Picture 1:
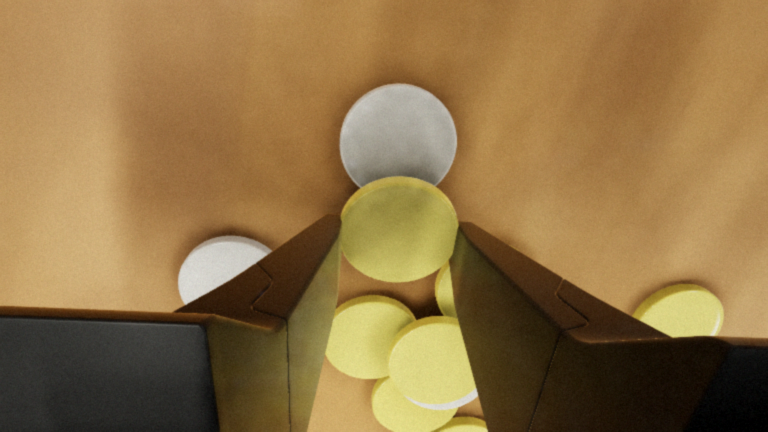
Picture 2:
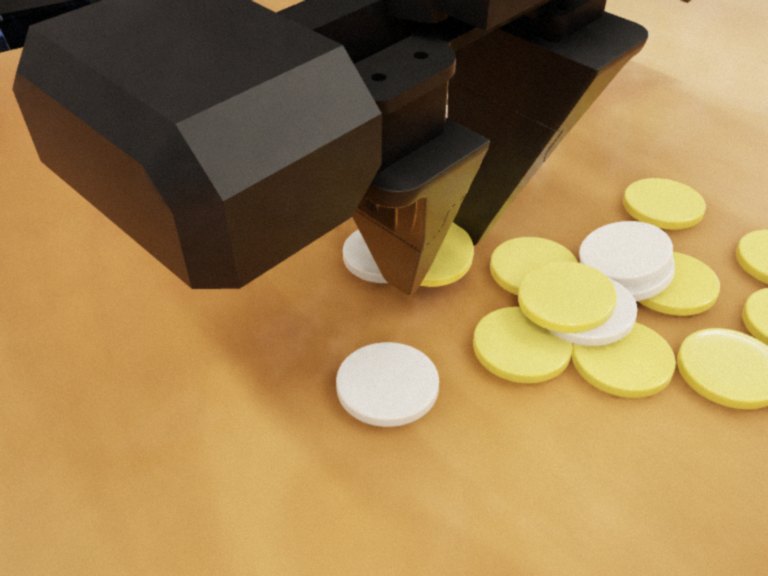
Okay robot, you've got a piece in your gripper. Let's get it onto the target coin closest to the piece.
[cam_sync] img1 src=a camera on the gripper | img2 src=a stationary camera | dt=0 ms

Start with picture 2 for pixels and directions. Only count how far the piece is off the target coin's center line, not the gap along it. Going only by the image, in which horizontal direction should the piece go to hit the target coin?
Leftward

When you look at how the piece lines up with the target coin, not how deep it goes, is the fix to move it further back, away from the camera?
Yes

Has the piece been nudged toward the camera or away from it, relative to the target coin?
Toward it

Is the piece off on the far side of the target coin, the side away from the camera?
No

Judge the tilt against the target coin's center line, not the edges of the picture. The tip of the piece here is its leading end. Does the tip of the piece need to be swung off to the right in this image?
Yes.

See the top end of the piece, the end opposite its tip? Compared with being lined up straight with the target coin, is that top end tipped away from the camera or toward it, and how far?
Toward the camera, 8 degrees.
